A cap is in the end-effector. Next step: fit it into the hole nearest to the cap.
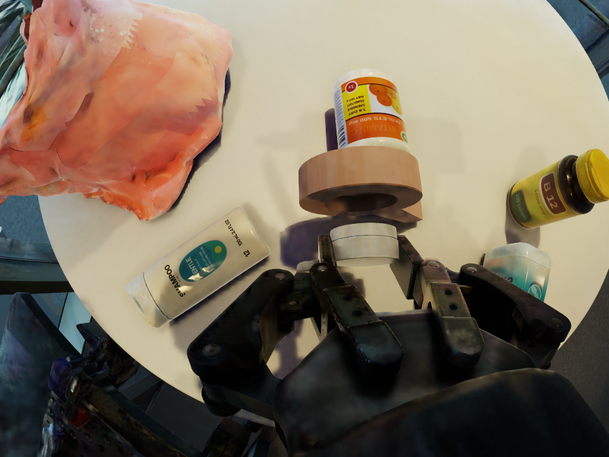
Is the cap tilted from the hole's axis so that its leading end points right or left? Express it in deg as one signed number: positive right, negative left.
1

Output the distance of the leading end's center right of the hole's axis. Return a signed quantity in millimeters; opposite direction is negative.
-0.1

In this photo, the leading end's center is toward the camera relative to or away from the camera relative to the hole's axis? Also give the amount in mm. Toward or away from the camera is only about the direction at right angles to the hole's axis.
Can't tell exactly from this view: somewhere between 6.0 mm toward and 4.0 mm away. I'd look again from closer, or from another side.

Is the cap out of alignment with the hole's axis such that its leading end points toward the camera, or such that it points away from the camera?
away

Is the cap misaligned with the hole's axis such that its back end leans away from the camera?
no
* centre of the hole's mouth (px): (361, 203)
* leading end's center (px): (363, 231)
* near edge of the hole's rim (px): (360, 193)
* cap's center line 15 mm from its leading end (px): (364, 257)
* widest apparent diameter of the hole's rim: 74 px
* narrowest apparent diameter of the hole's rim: 18 px
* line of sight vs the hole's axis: 76 deg
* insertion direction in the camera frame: [-0.03, -0.99, 0.17]
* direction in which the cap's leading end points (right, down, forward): [-0.01, -0.97, 0.24]
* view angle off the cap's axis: 77 deg
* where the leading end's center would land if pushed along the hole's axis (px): (361, 203)
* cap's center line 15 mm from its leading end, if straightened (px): (364, 257)
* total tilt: 5 deg
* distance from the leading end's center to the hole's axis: 0.2 mm
